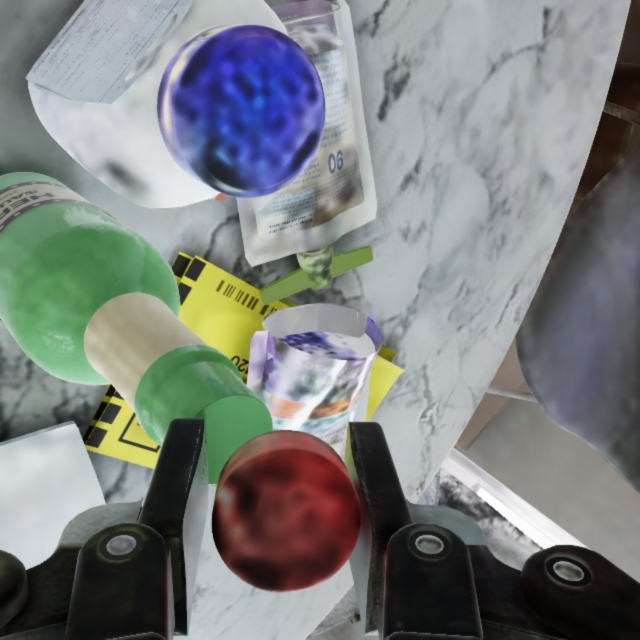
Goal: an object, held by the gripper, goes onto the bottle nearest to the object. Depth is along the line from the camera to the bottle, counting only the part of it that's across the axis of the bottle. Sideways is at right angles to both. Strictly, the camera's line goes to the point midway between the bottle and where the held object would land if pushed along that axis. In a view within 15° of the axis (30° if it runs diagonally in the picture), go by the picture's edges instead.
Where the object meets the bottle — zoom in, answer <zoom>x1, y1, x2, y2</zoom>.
<zoom>160, 310, 440, 590</zoom>
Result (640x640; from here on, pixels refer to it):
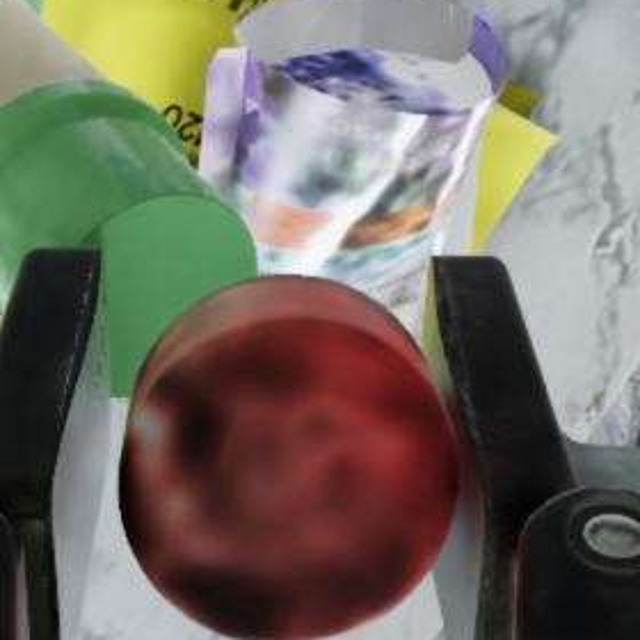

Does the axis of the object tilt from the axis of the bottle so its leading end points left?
No

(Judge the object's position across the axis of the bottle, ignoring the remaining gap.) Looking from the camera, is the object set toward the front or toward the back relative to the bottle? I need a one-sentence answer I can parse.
It is set toward the front.

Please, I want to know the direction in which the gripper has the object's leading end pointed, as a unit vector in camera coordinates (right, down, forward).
[-0.11, -0.12, 0.99]

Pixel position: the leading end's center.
(284, 425)

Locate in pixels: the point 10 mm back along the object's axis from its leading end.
(292, 475)

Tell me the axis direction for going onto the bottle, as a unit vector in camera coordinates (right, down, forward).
[-0.52, -0.36, 0.78]

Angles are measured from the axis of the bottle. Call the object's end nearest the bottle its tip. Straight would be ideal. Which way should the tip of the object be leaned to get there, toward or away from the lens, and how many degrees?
Toward the lens, 28.1°

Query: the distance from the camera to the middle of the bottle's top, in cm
15.0 cm

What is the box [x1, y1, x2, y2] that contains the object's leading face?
[127, 273, 437, 574]

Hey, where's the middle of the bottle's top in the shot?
(157, 299)

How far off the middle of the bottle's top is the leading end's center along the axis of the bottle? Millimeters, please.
25.1 mm

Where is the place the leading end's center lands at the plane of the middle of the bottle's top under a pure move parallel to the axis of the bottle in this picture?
(151, 272)

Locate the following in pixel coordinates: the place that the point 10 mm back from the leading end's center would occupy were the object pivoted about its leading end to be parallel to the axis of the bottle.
(349, 500)
